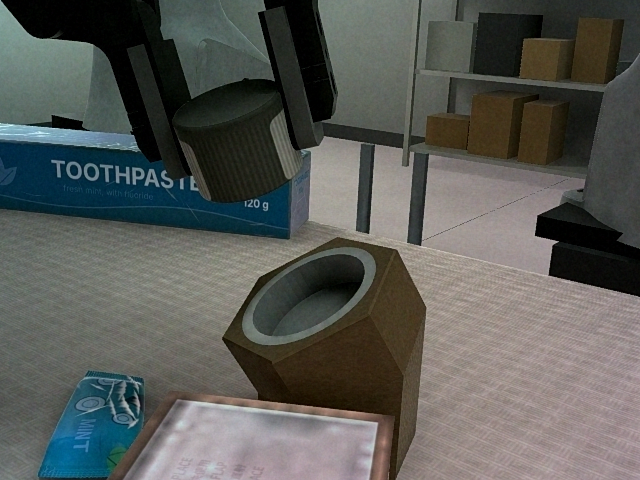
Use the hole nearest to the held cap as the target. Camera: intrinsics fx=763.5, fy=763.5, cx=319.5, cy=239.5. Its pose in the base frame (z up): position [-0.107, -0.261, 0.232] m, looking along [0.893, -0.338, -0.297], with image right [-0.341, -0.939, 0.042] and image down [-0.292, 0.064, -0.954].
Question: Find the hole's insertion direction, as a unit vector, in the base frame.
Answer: [0.00, -0.51, -0.86]
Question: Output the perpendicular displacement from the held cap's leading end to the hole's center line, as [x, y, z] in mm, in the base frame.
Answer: [-14.4, 4.0, -2.4]
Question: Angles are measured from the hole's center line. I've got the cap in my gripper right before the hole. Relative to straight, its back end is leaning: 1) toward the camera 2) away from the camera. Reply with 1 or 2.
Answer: 1
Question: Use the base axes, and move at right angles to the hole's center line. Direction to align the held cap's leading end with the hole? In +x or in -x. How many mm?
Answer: -x, 14.4 mm
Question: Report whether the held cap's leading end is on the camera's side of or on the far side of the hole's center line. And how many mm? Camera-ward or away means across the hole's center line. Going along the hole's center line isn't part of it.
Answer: far side, 14.8 mm
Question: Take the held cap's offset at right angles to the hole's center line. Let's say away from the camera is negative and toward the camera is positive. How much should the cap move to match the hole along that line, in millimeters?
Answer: +14.8 mm
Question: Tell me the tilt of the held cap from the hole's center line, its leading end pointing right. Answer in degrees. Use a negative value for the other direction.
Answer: -9.8
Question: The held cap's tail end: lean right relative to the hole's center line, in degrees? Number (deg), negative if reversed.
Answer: 9.8
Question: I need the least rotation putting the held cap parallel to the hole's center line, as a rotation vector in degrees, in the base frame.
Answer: [-9, 6, -4]
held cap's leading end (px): [251, 175]
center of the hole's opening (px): [307, 293]
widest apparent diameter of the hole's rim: 125 px
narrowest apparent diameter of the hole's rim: 60 px
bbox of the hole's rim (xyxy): [252, 254, 364, 336]
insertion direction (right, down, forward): [0.44, 0.79, 0.43]
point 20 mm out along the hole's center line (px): [274, 237]
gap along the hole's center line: 33.6 mm
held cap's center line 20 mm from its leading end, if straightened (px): [216, 114]
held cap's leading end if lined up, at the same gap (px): [250, 196]
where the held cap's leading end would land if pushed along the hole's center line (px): [305, 267]
